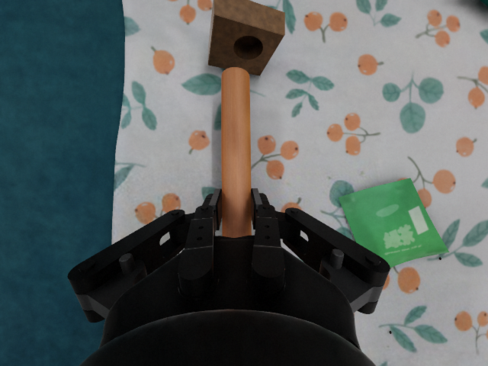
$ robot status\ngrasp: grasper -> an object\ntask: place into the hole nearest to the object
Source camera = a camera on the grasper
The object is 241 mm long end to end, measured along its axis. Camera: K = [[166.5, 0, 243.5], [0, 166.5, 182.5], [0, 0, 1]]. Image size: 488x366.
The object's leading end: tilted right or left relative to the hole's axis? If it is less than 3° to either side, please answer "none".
none

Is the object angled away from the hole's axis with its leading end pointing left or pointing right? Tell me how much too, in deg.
1° left

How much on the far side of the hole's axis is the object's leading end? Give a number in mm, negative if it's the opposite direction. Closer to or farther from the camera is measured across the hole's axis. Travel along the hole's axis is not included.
2.2

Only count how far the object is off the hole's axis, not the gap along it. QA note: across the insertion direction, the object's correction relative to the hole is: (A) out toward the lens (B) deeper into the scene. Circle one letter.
A

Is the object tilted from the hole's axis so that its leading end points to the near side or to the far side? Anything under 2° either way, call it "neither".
neither

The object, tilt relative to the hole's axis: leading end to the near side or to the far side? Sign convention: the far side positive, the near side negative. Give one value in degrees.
0

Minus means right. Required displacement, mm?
-11.7 mm

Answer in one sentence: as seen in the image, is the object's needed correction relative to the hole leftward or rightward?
Its needed correction is rightward.

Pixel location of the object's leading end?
(235, 76)

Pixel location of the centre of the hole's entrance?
(248, 48)

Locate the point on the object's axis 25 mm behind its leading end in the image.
(235, 102)

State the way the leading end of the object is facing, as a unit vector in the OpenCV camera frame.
[-0.01, -1.00, 0.01]

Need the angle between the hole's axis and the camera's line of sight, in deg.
50

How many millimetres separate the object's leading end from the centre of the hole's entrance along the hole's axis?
24.4 mm

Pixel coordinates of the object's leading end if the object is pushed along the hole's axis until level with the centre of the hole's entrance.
(235, 50)

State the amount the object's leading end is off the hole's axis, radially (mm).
11.9
